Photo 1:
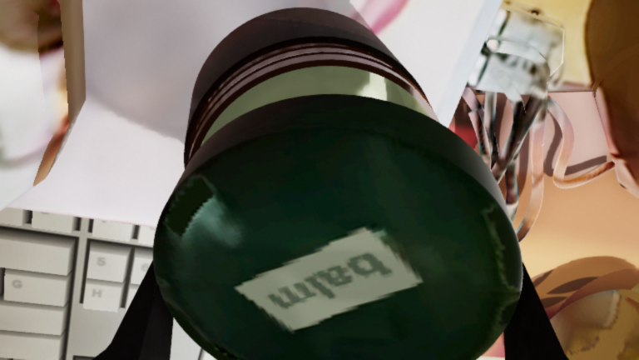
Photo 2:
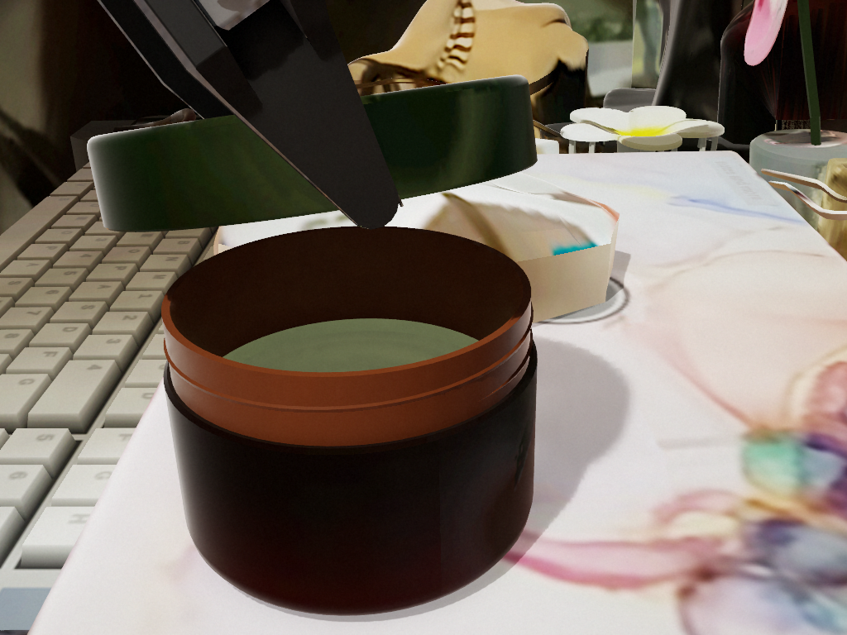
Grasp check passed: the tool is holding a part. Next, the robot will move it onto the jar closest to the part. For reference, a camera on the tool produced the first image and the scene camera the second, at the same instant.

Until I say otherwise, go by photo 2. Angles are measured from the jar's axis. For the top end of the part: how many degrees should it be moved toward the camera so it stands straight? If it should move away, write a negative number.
+13°
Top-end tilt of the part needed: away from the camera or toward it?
The top end needs tilting 13° toward the camera.
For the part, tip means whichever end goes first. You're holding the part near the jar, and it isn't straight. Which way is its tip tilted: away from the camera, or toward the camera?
toward
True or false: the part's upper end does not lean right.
true
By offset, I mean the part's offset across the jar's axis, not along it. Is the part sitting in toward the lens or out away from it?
in
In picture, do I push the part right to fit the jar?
Yes
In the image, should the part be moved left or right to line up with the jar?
Right
